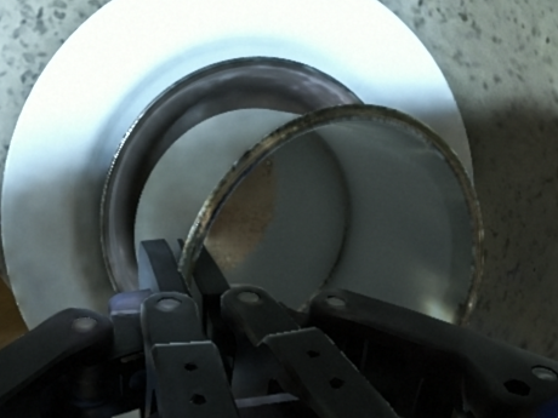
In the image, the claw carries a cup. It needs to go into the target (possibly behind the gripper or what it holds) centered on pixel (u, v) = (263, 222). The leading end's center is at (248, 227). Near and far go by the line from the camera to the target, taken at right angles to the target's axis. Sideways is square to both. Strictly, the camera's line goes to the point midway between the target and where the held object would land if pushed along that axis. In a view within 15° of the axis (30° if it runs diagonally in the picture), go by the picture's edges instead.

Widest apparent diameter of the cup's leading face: 232 px
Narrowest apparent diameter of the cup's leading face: 207 px
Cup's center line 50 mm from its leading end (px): (305, 264)
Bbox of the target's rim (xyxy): [105, 63, 399, 369]
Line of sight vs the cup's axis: 25.4 degrees
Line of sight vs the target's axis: 18.9 degrees
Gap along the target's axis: 9.6 mm
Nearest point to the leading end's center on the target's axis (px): (269, 226)
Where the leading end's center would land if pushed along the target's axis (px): (242, 223)
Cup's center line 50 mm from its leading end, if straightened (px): (289, 255)

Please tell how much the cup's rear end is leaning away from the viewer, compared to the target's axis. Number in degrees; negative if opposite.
+7.3

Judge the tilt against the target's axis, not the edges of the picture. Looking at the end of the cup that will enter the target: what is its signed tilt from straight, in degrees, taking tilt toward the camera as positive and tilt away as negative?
7.3°

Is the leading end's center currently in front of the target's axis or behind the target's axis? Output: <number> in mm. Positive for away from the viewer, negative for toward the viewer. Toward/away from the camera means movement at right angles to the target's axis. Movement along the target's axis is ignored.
-7.2

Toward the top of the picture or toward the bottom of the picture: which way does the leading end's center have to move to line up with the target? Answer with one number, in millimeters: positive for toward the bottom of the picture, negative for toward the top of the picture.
-4.9
